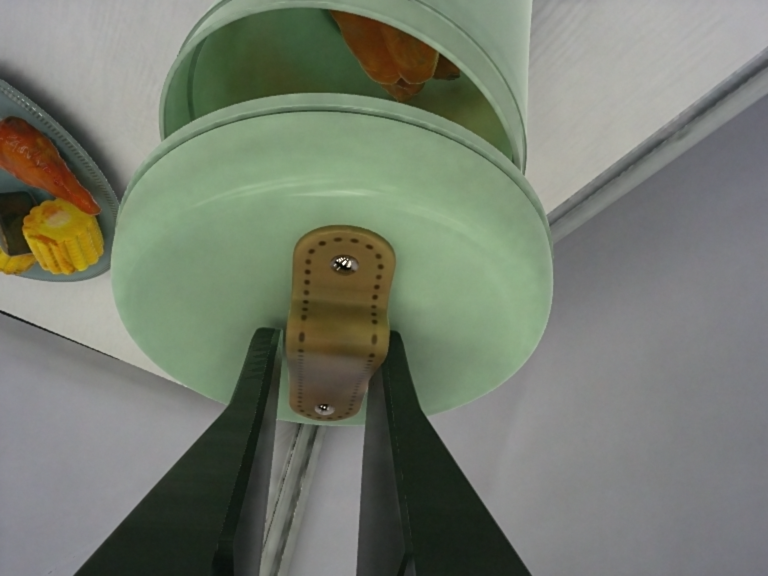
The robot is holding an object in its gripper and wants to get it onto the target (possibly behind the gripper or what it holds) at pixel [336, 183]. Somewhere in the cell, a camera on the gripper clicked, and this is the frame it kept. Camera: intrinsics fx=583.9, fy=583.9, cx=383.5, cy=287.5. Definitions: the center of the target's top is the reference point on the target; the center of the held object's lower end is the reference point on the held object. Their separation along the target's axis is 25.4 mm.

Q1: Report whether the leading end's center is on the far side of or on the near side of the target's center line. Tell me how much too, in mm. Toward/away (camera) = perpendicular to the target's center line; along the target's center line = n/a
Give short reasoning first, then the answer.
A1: Leading end at (338, 273), target at (336, 183)
Gap along the axis ≈ 25.4 mm
Pushed straight on, it lands at (358, 208)
Its miss has a component of 16.6 px to the far side
Scale that way ≈ 2.46 px/mm
Offset = 16.6 / 2.46 = 6.7 mm
Answer: Far side, 6.7 mm
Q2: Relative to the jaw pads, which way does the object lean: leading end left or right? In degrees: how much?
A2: 0°
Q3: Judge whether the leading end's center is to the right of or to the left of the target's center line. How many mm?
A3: Right, 8.2 mm
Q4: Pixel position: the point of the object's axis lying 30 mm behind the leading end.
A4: (331, 370)
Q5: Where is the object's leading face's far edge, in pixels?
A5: (304, 371)
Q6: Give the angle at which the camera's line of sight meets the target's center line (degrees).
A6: 44°
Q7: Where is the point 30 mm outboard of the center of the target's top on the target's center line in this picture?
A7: (309, 261)
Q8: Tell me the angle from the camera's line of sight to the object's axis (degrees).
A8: 51°
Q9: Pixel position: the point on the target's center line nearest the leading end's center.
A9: (313, 248)
